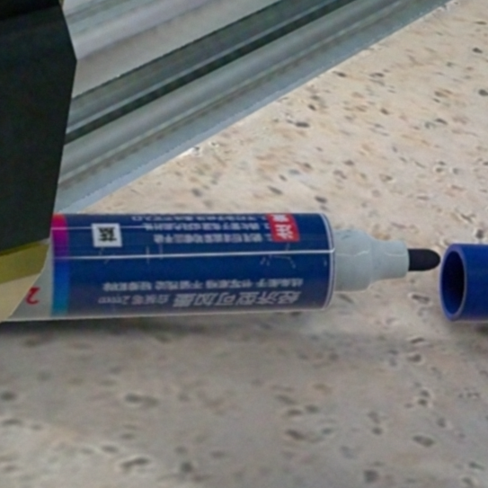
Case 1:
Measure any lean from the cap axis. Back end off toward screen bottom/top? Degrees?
Toward screen bottom, 2.4°
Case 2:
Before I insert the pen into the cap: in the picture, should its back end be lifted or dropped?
Lifted
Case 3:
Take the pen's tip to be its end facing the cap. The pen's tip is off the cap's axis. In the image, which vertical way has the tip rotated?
Up
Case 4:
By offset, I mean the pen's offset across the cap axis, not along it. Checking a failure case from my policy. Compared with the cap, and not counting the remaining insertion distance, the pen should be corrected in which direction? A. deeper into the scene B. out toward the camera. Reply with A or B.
A
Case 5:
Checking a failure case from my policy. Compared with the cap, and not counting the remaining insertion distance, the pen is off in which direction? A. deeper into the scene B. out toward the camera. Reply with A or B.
B
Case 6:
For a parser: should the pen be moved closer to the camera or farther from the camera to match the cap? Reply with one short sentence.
It should be moved farther from the camera.
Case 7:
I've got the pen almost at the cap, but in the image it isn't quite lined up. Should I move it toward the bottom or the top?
bottom
